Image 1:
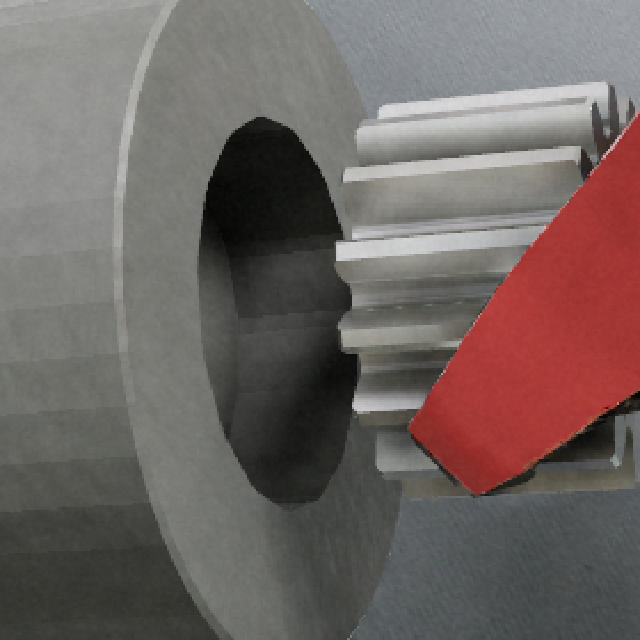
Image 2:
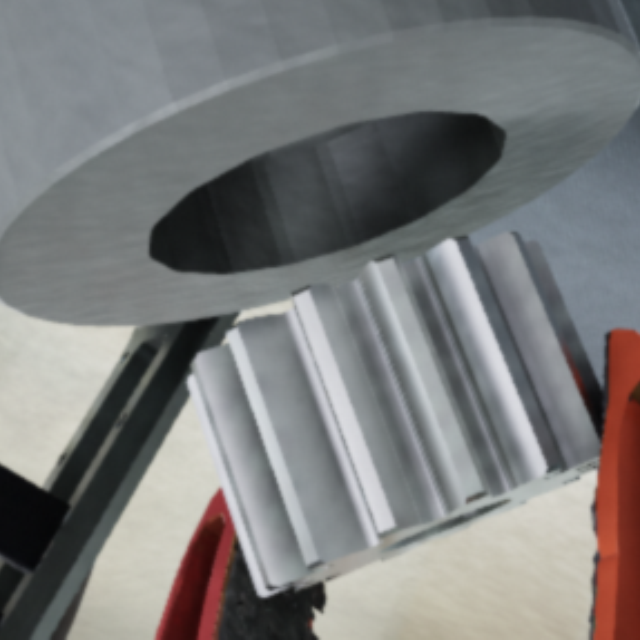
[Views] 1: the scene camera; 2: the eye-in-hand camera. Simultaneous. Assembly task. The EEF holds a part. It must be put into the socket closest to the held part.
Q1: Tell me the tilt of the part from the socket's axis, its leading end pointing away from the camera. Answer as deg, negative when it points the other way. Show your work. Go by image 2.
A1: If it were straight, the part would be seen about 77° from end-on
It's seen about 77° from end-on
Its back end leans 77 - 77 = 0°
Final answer: 0
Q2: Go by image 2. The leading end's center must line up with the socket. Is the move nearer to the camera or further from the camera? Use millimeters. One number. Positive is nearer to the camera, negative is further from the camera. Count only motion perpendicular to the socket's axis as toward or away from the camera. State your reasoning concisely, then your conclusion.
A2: Image 2: leading end at (365, 313), socket at (331, 199)
Image 1: leading end at (401, 301), socket at (282, 312)
Let g be the gap along the axis, d the offset away from image 2's camera, and s the offset to the right in image 2
s ≈ -0.4 mm
In image 2 it looks 13.4 mm out along the axis: 0.95 g + 0.31 d = 13.4
In image 1 it looks 0.0 mm across the axis (down is positive): 0.98 d + 0.21 s = 0.0
Solving: g = 14.1 mm, d = 0.1 mm
Final answer: 0.1
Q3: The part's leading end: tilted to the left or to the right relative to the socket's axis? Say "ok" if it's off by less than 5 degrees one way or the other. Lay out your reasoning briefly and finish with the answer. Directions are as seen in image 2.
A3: Leading end at (365, 313)
20 mm back along its center line: (429, 480)
If it were straight, that would be at (422, 482)
The difference has a component of 7.1 px to the right
At about 9.19 px/mm, that's 7.1 / 9.19 = 0.8 mm
Its back end leans asin(0.8 / 20) = 2° that way, so its leading end points to the left
Final answer: ok
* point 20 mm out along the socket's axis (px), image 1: (453, 296)
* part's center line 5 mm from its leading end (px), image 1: (445, 298)
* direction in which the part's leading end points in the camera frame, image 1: [-0.93, 0.09, 0.37]
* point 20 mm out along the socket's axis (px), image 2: (385, 360)
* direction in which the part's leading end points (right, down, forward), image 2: [-0.36, -0.89, 0.27]
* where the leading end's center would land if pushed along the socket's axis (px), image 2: (328, 200)
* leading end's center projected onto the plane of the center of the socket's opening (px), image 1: (280, 312)
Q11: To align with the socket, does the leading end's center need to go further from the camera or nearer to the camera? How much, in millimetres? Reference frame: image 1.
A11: further, 0.4 mm
